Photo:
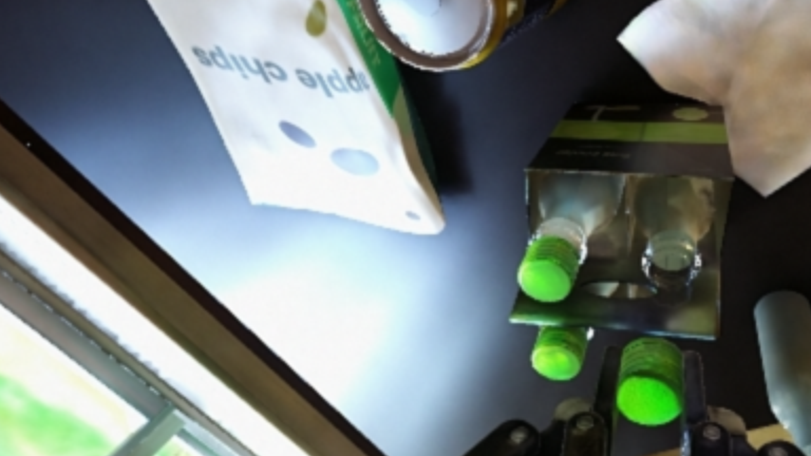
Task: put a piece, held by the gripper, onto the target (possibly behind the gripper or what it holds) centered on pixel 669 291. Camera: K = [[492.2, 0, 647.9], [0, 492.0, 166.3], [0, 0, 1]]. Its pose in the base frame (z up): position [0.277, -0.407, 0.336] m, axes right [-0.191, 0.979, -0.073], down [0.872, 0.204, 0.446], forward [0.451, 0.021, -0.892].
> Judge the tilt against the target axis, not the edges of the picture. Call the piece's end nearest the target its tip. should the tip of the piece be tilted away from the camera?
no
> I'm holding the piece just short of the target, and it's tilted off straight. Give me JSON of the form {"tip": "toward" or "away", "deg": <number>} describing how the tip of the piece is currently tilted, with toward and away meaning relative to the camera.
{"tip": "away", "deg": 7}
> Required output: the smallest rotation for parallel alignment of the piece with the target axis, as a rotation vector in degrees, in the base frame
[0, 8, 0]
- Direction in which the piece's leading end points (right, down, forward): [0.04, -0.33, 0.94]
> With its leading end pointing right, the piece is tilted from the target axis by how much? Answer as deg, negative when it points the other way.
-1
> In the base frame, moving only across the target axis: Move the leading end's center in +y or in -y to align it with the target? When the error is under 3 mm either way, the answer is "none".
+y
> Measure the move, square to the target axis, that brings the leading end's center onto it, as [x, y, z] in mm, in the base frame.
[-4.1, 4.8, 0.0]
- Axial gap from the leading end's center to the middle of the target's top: 38.6 mm
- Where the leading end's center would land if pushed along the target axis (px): [657, 295]
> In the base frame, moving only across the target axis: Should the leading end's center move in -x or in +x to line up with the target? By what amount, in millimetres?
-x, 4.1 mm
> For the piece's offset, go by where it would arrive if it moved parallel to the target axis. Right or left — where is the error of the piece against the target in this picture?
Left
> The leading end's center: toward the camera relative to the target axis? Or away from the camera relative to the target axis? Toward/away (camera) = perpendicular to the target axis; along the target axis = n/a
Away
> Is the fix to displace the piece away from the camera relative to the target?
No
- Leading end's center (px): [651, 363]
